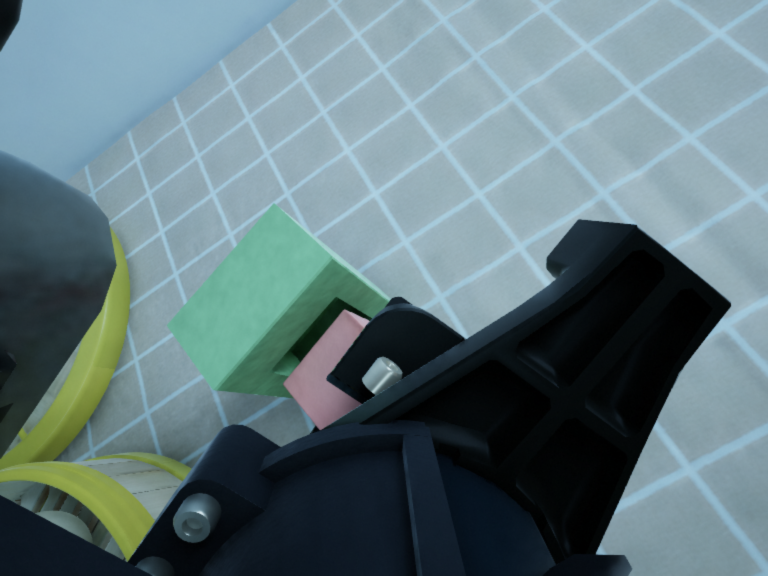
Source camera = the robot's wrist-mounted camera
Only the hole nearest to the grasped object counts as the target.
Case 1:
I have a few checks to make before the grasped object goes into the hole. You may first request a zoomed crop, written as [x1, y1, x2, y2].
[210, 250, 390, 430]
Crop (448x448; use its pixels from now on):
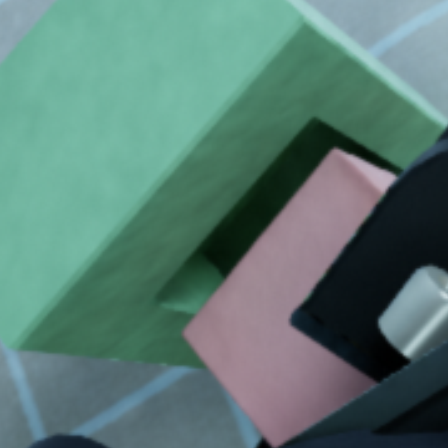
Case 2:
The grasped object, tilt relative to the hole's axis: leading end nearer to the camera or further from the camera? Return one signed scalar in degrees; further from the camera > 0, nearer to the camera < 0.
2
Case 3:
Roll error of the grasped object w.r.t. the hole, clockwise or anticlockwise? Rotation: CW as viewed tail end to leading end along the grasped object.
anticlockwise
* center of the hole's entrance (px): (287, 231)
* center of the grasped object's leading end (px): (314, 255)
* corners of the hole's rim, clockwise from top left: (313, 115), (404, 170), (266, 327), (146, 304)
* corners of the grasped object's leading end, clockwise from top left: (332, 144), (429, 189), (298, 346), (176, 333)
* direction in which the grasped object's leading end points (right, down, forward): [-0.67, -0.59, 0.46]
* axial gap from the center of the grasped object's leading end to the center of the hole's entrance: 6.8 mm
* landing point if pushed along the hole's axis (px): (286, 225)
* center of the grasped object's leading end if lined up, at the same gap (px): (315, 260)
